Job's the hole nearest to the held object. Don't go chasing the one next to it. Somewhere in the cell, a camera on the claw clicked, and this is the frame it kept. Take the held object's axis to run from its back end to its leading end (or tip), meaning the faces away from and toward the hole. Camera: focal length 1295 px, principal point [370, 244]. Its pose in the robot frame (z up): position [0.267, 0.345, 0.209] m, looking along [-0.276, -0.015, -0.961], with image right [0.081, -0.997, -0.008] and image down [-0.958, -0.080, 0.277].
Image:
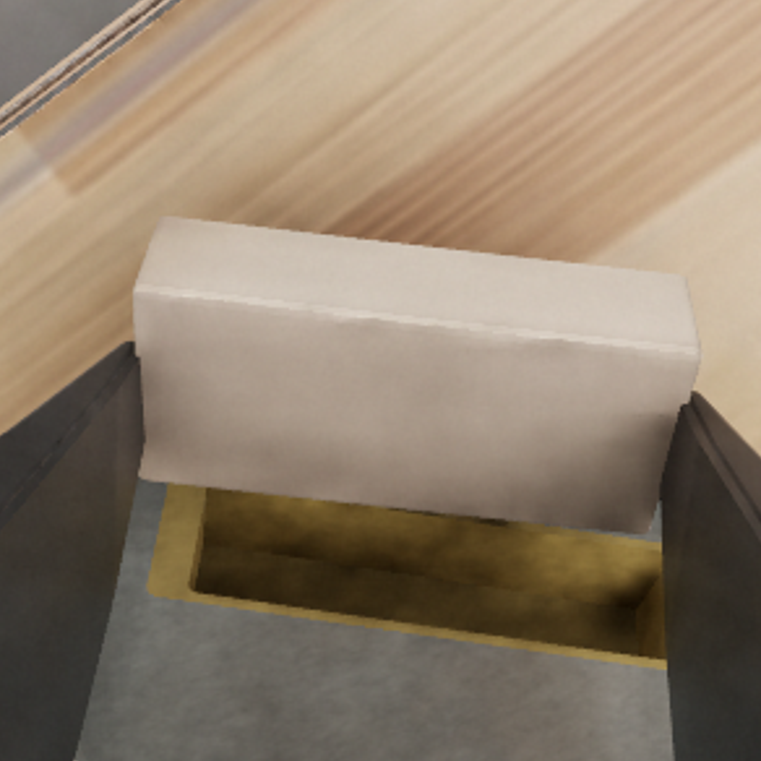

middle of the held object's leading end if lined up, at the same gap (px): [457, 526]
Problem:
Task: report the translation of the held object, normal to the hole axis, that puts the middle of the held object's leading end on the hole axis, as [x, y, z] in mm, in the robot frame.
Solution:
[-4.2, -7.5, 5.3]
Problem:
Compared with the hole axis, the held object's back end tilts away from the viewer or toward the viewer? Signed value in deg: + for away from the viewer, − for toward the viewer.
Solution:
+13
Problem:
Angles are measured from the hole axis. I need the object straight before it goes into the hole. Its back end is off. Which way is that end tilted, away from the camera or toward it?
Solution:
Away from the camera.
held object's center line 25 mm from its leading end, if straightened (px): [431, 348]
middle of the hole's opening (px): [439, 571]
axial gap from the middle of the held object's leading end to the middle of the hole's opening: 11.7 mm
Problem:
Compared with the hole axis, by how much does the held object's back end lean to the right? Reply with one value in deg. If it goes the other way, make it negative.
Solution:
-7
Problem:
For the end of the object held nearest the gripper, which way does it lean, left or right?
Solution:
left
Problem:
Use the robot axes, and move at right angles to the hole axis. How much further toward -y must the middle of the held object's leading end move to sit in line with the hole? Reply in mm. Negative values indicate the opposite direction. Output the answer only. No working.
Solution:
+7.5
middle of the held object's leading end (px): [395, 468]
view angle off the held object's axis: 45°
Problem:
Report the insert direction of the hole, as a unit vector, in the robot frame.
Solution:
[-0.83, 0.07, -0.55]
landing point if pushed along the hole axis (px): [381, 515]
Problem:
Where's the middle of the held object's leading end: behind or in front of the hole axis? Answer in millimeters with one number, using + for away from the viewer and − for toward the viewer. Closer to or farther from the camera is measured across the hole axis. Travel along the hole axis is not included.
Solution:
+4.5
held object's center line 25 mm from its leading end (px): [417, 304]
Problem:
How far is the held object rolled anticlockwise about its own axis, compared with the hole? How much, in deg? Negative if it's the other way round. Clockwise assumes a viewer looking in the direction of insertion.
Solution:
0
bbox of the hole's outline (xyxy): [186, 481, 681, 664]
